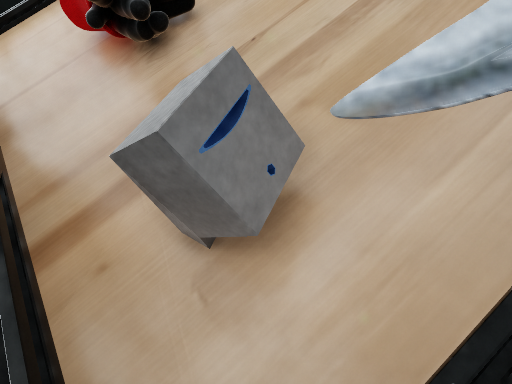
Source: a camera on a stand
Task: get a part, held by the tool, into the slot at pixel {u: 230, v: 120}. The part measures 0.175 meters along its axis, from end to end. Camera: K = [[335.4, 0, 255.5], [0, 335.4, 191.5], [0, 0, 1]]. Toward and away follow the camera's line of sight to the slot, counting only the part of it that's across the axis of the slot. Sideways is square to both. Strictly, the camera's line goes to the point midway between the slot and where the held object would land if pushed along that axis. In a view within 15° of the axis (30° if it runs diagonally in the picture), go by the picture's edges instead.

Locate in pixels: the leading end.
(330, 110)

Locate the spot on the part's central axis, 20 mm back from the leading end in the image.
(387, 89)

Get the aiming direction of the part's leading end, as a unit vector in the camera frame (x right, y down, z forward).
[-0.65, 0.12, 0.75]

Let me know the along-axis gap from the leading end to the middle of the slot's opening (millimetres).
29

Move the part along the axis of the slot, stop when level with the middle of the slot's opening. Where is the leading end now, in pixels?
(269, 131)

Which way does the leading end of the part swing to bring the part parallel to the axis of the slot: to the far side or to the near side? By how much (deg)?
2° to the near side

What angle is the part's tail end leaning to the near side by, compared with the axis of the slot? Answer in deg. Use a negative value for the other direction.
2

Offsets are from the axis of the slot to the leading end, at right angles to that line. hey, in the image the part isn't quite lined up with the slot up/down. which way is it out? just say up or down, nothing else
down

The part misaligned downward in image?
Yes

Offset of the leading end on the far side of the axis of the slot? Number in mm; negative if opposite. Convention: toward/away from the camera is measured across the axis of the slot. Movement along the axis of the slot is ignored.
17

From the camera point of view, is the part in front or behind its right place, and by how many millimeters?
Behind, 17 mm

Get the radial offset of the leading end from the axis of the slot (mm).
19
